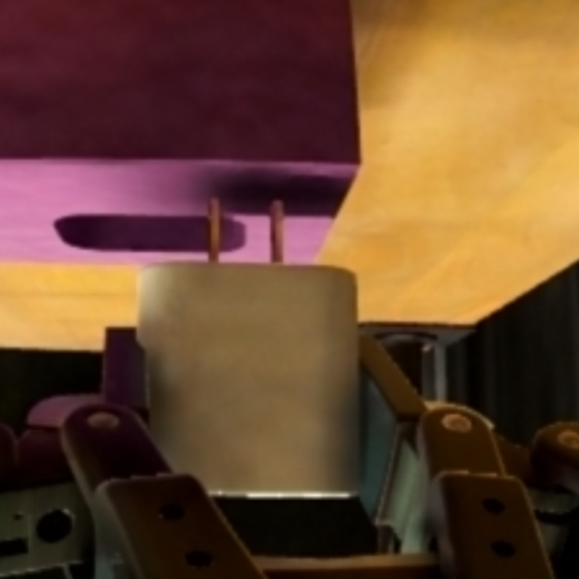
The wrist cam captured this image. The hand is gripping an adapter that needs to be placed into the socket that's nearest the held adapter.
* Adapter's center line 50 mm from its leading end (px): (243, 454)

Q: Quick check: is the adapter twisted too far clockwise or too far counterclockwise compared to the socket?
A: clockwise

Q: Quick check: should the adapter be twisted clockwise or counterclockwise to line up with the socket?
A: counterclockwise
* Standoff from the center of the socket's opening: 2 mm
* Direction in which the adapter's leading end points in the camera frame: [0.04, -0.98, 0.20]

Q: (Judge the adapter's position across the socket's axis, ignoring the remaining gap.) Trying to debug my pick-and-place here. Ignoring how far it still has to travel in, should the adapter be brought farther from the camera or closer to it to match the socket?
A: Farther

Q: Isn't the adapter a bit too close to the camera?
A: Yes
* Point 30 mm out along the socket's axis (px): (146, 358)

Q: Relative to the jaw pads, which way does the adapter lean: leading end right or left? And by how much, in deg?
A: Right, 1°
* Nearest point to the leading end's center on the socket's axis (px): (151, 244)
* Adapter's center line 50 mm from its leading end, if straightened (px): (239, 454)
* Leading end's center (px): (244, 201)
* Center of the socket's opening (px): (151, 234)
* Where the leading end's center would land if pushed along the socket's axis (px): (244, 190)
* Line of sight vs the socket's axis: 73°
